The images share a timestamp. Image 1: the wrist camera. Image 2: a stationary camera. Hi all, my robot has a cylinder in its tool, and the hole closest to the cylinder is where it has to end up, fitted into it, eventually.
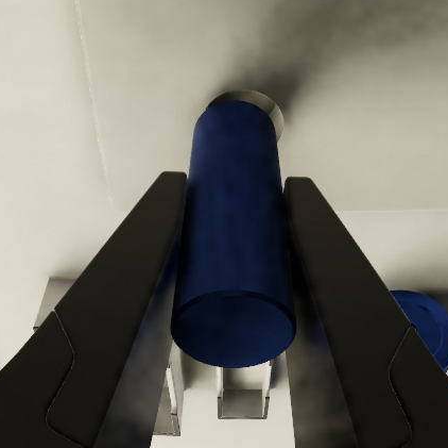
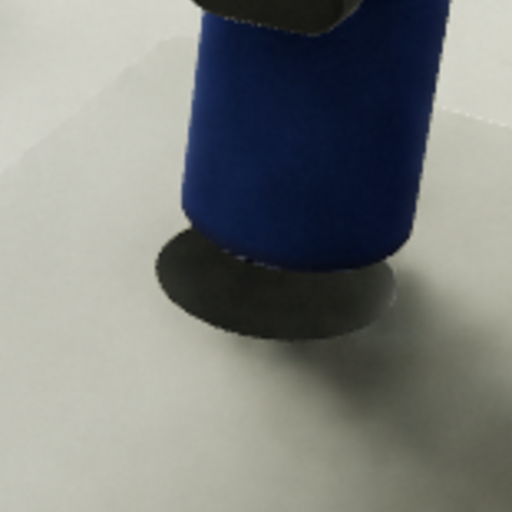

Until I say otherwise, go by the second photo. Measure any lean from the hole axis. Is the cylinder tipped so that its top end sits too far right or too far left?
right

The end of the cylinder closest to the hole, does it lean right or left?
It leans left.

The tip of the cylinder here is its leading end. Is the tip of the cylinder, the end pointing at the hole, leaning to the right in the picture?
No

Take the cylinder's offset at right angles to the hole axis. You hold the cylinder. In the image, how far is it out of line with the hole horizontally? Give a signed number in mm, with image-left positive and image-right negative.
-1 mm

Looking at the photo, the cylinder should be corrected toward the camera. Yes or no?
Yes
